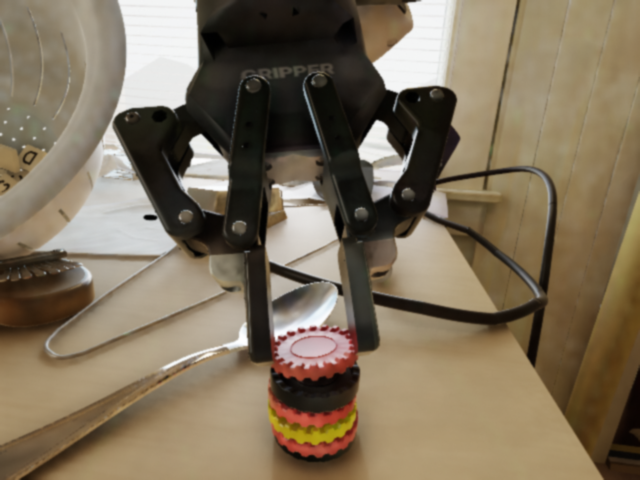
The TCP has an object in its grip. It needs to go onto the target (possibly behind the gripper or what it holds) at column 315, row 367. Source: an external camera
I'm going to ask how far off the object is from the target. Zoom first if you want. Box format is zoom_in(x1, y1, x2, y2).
zoom_in(240, 280, 420, 460)
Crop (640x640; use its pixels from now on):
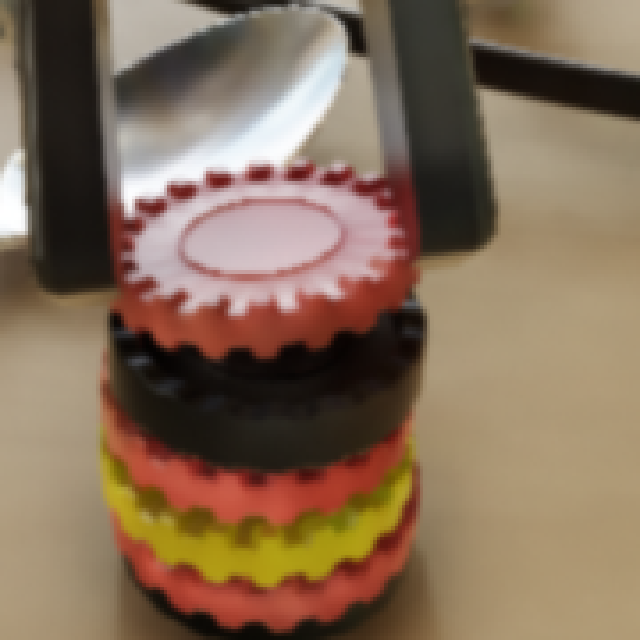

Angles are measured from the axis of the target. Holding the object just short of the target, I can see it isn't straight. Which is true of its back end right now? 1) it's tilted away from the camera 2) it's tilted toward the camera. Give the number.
1

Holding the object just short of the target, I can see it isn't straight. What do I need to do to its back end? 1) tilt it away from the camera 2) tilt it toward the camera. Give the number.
2

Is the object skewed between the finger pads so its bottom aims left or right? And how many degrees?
0.3 degrees left

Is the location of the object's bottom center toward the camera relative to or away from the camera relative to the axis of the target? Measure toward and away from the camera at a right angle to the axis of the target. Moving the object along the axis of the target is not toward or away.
away

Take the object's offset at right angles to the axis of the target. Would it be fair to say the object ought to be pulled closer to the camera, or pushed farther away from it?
pulled

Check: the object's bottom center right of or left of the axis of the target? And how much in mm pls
1 mm left
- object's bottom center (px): x=264, y=272
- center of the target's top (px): x=268, y=310
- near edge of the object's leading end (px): x=257, y=360
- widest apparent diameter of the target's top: 321 px
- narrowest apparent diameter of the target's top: 199 px
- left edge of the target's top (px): x=107, y=301
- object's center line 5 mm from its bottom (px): x=260, y=226
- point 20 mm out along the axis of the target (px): x=277, y=131
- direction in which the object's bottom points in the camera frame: [0.08, 0.98, 0.20]
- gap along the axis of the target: 3 mm
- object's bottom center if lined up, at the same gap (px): x=269, y=287
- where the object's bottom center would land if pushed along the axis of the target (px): x=263, y=294
